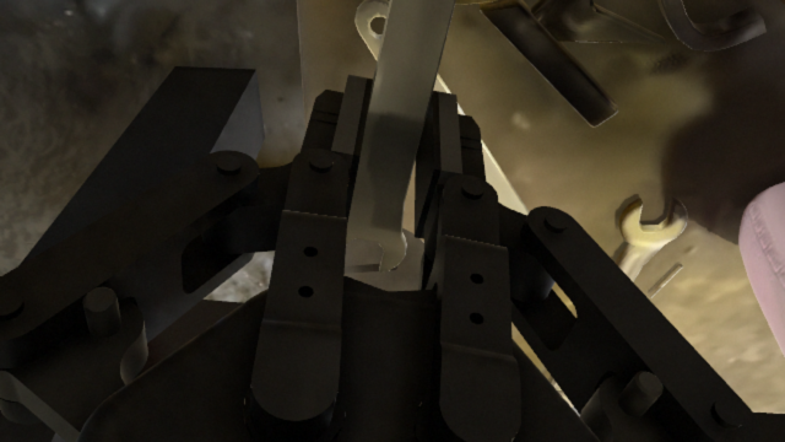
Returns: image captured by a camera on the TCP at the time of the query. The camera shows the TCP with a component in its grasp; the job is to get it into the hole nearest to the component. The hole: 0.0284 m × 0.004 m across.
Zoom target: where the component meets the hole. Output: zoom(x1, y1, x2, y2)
zoom(180, 30, 570, 420)
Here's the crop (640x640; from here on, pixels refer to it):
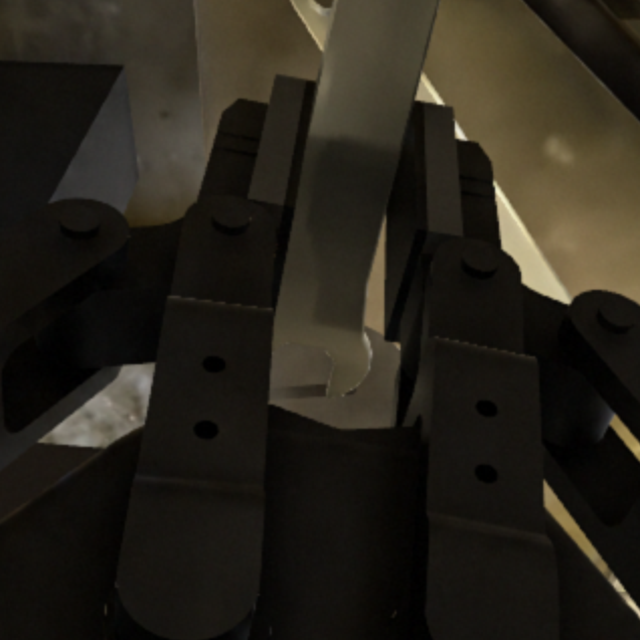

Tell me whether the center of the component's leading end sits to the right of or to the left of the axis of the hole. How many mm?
Right, 1 mm

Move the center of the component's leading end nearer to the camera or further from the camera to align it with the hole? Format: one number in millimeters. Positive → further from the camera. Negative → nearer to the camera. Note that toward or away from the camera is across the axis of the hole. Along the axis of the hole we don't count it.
5

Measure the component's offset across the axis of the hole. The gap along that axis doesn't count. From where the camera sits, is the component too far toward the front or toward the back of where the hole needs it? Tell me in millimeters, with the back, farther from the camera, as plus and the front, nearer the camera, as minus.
-5 mm

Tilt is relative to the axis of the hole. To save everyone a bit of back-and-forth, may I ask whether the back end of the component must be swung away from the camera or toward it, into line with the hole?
Away

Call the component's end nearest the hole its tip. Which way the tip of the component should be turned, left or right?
It should be turned to the right.
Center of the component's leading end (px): (296, 388)
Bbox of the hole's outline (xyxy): [227, 381, 356, 403]
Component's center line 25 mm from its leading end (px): (314, 307)
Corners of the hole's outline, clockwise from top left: (230, 390), (356, 381), (355, 394), (227, 403)
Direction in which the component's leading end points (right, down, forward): [-0.18, 0.68, 0.71]
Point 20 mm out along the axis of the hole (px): (275, 322)
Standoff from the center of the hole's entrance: 6 mm
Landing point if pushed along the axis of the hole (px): (300, 407)
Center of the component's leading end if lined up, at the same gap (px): (287, 373)
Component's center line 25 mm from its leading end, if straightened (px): (275, 295)
